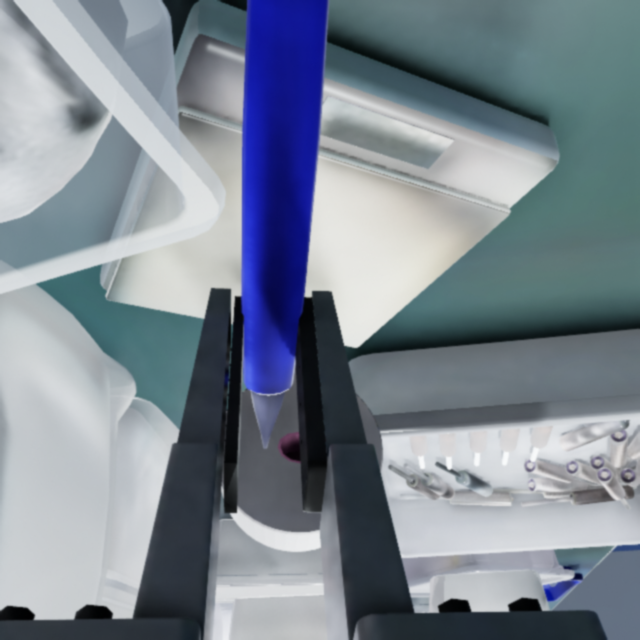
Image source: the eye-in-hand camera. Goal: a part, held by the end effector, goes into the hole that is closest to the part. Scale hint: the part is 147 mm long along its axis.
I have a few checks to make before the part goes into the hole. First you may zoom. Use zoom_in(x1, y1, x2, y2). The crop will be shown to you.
zoom_in(170, 320, 390, 540)
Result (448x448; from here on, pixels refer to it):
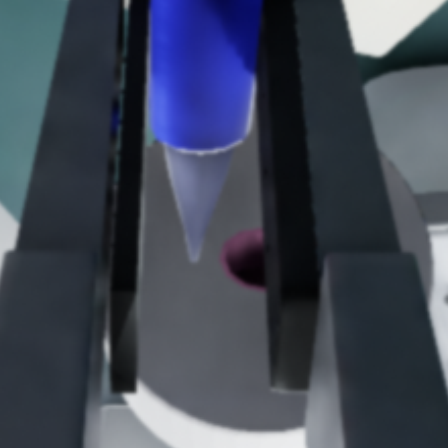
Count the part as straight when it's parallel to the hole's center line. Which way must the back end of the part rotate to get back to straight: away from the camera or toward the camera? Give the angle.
Toward the camera, 15°
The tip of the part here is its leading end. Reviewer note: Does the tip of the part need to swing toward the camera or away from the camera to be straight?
The tip needs to swing 15° away from the camera.
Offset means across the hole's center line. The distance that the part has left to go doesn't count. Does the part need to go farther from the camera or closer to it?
Farther from the camera, by 7.5 mm.
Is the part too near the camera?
Yes
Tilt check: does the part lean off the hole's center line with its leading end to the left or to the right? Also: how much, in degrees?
1 degree left
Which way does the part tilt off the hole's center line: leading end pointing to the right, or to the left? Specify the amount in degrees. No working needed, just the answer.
1 degree left
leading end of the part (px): (193,261)
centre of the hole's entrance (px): (263,259)
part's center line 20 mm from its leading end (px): (198,162)
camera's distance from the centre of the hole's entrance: 19.6 cm
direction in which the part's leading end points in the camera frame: [-0.09, 0.68, 0.72]
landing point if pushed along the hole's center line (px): (194,310)
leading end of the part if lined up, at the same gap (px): (270,206)
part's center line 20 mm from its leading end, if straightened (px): (192,202)
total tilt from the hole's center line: 15 degrees
